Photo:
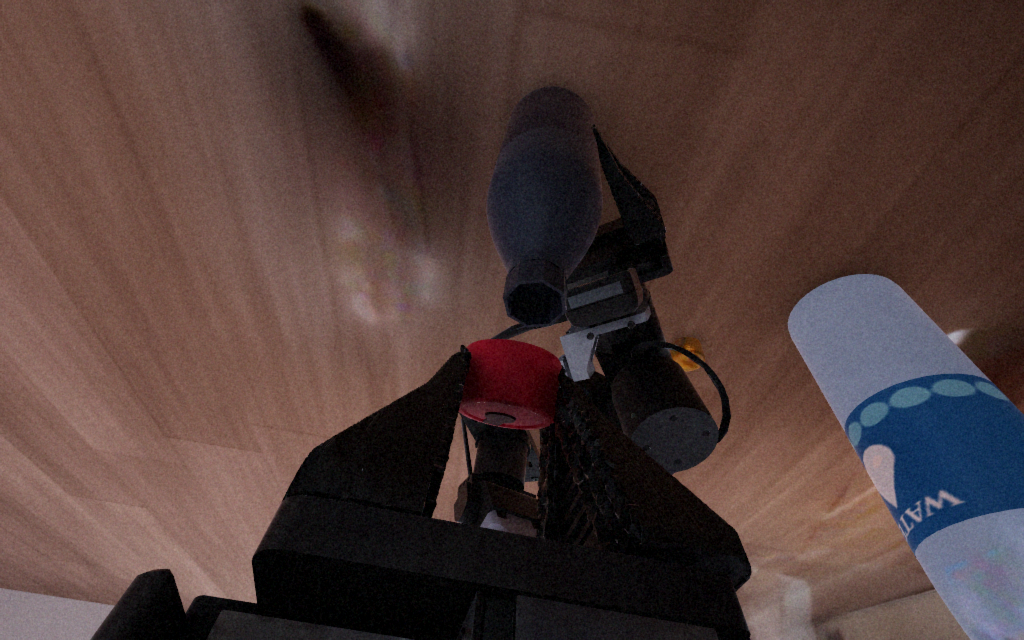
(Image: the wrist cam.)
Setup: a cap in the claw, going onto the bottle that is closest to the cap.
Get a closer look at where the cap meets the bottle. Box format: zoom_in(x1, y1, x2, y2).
zoom_in(340, 170, 620, 450)
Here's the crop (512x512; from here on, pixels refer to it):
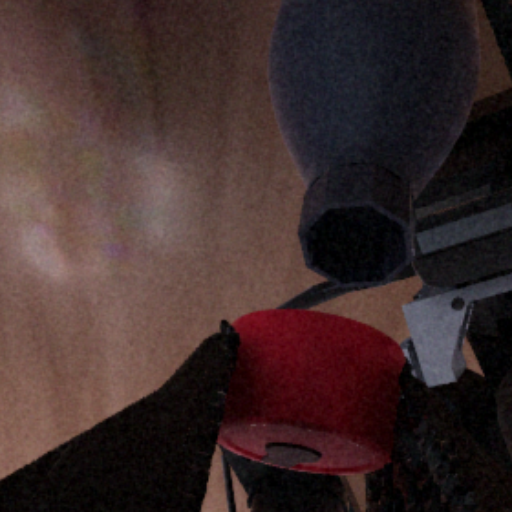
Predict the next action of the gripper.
Tilt the cap's back end 2.7 deg to the right and 20.8 deg nearer to the camera, pivoting on its leading end. Shift the cap 5.7 mm to the right and 10.2 mm further from the camera. Then slide it straight on.
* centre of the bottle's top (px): (356, 246)
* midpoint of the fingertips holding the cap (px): (308, 375)
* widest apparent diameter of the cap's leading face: 179 px
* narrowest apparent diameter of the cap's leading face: 66 px
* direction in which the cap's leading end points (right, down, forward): [0.16, -0.88, 0.45]
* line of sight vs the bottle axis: 40.4 deg
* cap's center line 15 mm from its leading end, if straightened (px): (307, 413)
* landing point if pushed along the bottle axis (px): (334, 207)
